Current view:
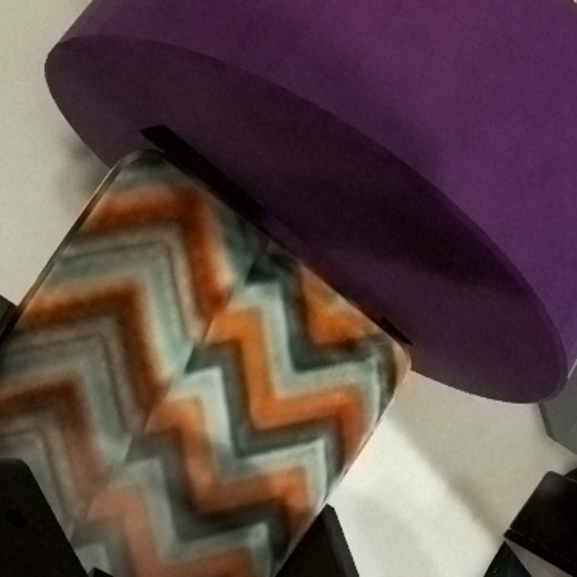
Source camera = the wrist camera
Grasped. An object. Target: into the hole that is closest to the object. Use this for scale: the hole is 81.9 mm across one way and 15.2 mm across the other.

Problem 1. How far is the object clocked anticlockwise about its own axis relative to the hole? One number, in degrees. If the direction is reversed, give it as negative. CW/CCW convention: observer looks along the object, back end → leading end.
11
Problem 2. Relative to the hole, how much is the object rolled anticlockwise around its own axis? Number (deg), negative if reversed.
11
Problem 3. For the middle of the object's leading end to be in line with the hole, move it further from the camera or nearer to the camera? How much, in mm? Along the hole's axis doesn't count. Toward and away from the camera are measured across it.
further, 2 mm
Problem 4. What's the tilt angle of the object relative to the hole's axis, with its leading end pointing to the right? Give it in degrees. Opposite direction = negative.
1
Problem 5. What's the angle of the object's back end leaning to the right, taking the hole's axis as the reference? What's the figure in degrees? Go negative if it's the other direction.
-1
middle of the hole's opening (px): (290, 244)
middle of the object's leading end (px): (285, 251)
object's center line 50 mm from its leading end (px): (155, 443)
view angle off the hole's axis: 76°
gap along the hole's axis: 3 mm
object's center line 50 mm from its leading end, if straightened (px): (158, 445)
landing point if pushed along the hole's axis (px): (291, 242)
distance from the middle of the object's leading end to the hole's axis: 2 mm
